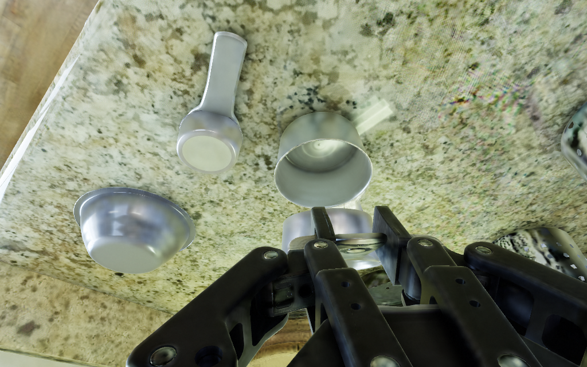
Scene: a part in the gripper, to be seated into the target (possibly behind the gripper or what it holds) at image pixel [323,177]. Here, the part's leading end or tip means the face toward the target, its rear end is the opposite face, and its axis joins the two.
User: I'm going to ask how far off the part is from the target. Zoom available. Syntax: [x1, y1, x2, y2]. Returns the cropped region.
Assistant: [190, 30, 440, 280]
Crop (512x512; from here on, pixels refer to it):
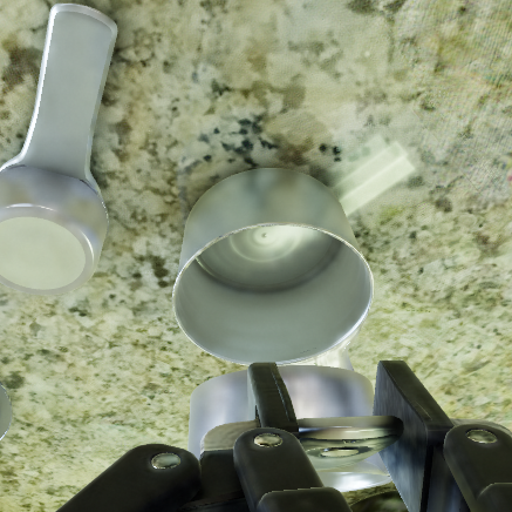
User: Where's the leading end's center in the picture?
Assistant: (280, 389)
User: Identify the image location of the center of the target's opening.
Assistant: (272, 302)
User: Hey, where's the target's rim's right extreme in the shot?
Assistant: (371, 291)
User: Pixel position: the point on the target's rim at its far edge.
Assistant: (279, 364)
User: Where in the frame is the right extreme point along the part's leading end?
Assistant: (370, 382)
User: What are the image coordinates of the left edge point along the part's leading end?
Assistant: (192, 395)
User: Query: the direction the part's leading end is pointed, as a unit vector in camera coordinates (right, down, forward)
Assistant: [-0.04, -0.93, 0.35]
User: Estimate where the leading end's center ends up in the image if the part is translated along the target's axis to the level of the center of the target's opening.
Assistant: (268, 288)
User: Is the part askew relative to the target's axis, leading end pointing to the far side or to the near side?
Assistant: Near side
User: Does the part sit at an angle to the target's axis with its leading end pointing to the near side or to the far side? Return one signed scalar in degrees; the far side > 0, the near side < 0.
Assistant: -23
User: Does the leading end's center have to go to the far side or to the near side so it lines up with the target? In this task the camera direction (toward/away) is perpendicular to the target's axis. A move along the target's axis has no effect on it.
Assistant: Far side
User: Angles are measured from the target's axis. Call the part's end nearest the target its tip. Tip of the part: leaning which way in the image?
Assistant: Right
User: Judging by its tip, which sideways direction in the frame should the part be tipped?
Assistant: Left
